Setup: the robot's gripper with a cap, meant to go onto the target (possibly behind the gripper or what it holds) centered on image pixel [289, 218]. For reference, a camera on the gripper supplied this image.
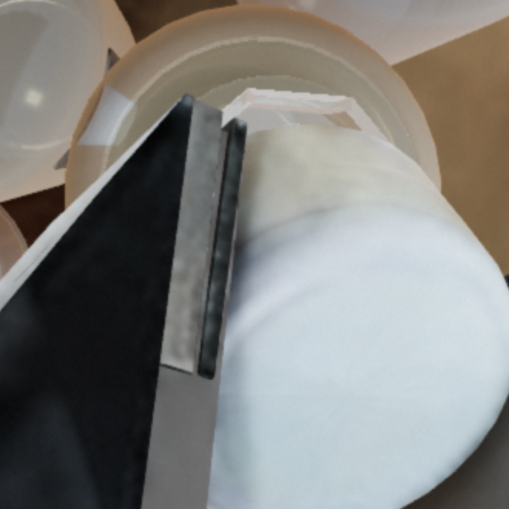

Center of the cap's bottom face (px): (285, 280)
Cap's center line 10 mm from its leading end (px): (317, 339)
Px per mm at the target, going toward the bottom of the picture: 10.0

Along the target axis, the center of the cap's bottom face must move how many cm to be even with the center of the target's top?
Hard to tell from nearly end-on: roughly 0.1 to 1.4 cm. A look from the side would settle it.
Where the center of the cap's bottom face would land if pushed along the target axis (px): (279, 271)

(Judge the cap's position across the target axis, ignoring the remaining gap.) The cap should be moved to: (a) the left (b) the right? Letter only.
b

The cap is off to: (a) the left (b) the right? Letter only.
a

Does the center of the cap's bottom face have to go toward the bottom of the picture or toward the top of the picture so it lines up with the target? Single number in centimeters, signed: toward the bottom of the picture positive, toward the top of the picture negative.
-0.5

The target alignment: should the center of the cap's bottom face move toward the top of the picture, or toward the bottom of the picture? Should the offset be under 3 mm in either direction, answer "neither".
Up

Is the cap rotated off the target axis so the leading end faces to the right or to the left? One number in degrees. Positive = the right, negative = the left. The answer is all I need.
-13

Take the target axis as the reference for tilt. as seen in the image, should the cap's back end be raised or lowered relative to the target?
it should be raised.

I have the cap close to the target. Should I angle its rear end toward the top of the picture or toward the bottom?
Top
